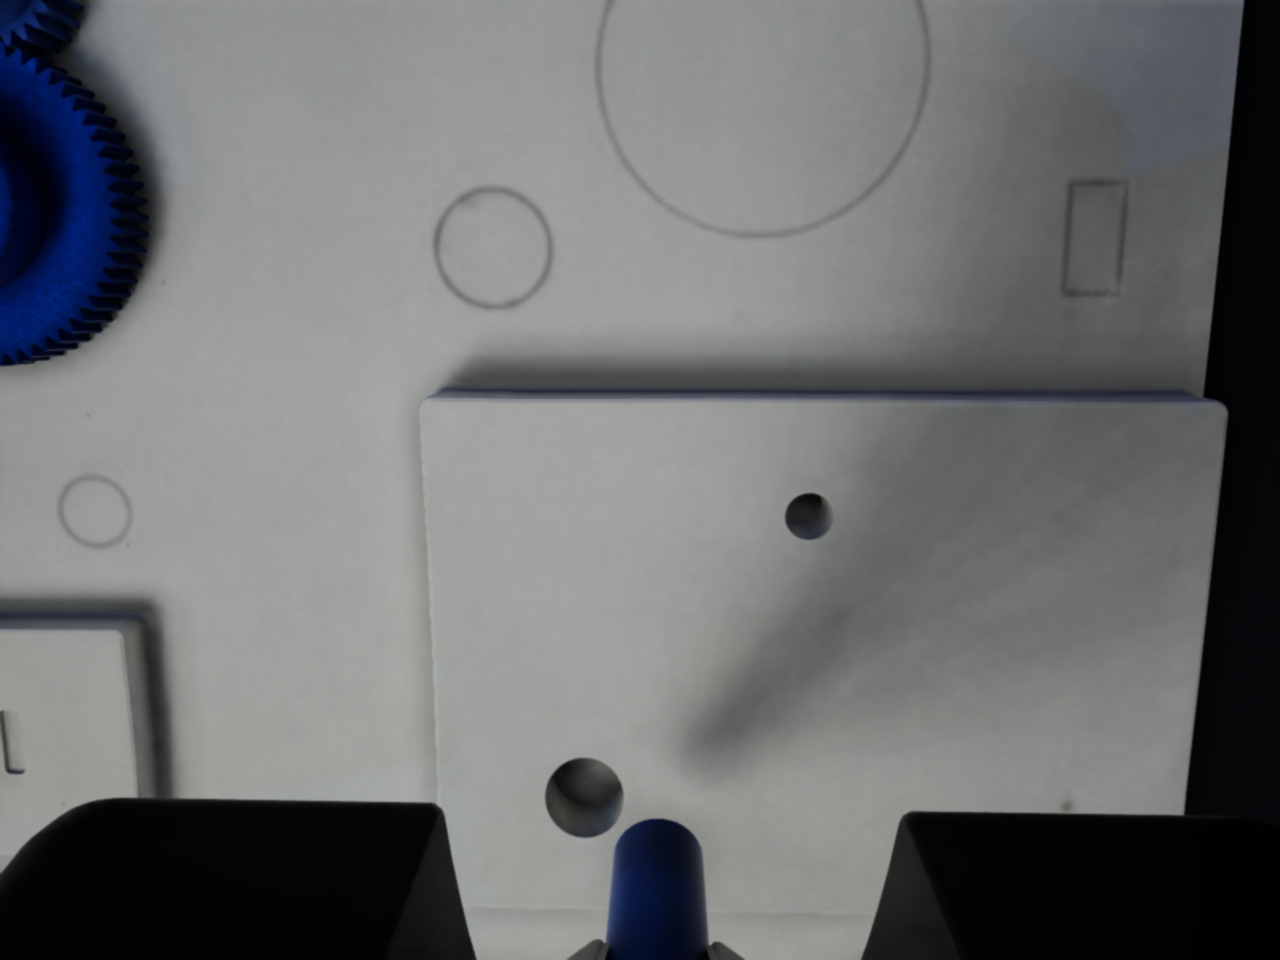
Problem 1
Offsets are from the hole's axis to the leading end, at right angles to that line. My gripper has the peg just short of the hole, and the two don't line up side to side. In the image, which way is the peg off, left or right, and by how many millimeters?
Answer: Right, 15 mm

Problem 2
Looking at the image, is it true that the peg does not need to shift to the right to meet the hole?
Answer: Yes

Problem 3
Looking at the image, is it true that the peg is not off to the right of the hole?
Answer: No
